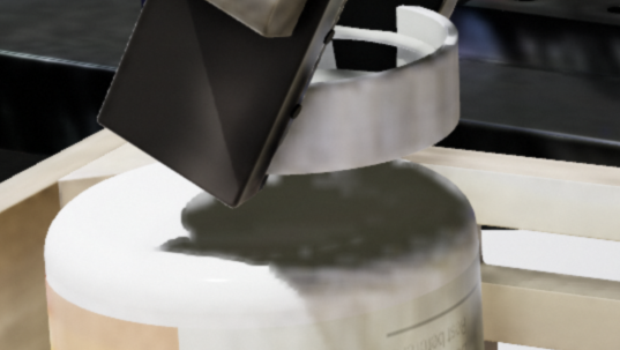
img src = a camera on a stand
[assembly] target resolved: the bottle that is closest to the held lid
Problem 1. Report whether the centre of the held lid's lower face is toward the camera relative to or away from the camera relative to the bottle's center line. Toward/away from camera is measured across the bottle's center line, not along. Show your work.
Lower end at (303, 127), bottle at (258, 203)
Gap along the axis ≈ 10.3 mm
Pushed straight on, it lands at (308, 205)
Its miss has a component of 5.1 px toward the camera
Scale that way ≈ 2.45 px/mm
Offset = 5.1 / 2.45 = 2.1 mm
So: Toward
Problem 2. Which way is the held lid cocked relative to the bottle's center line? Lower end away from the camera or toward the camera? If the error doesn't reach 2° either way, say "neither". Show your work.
Lower end at (303, 127)
10 mm back along its center line: (298, 51)
If it were straight, that would be at (299, 51)
The difference has a component of 0.0 px away from the camera
At about 2.23 px/mm, that's 0.0 / 2.23 = 0.0 mm
Its top leans asin(0.0 / 10) = 0° that way
So: neither
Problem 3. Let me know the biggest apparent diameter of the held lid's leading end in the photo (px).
313 px
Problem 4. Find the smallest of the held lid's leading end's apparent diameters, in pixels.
92 px
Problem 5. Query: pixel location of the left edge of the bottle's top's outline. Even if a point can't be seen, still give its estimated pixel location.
(54, 216)
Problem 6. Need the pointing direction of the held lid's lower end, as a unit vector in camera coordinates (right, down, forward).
[0.07, 0.95, 0.29]
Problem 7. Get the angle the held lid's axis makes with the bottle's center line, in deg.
0°
